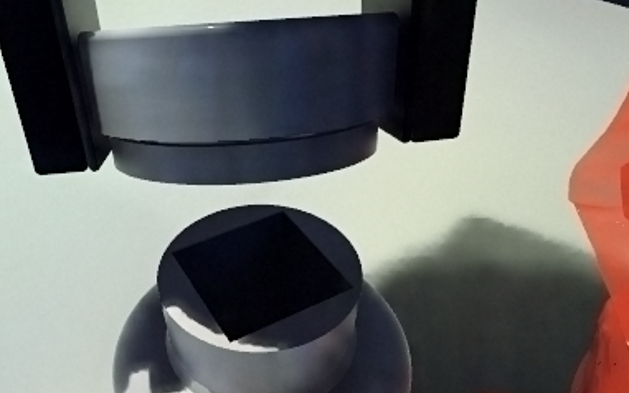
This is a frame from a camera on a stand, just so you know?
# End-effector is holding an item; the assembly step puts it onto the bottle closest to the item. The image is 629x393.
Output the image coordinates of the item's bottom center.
(245, 149)

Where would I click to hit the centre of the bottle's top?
(259, 268)

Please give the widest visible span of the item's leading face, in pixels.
262 px

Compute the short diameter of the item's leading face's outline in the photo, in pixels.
57 px

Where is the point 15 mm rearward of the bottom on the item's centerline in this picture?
(237, 27)

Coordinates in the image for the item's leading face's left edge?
(117, 157)

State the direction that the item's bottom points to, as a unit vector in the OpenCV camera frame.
[0.06, 0.87, 0.49]

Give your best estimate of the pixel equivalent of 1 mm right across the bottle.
6.4

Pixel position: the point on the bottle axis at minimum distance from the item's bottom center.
(257, 181)

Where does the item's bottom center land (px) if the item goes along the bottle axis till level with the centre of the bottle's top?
(248, 236)

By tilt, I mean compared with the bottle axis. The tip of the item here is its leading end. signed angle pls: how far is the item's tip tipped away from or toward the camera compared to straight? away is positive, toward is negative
-21°

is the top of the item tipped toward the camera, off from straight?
no

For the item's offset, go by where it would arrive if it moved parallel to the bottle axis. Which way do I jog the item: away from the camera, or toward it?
toward

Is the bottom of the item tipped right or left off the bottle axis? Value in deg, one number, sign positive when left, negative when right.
-2

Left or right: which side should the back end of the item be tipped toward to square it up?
Right

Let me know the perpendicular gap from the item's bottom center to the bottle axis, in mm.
7.7 mm
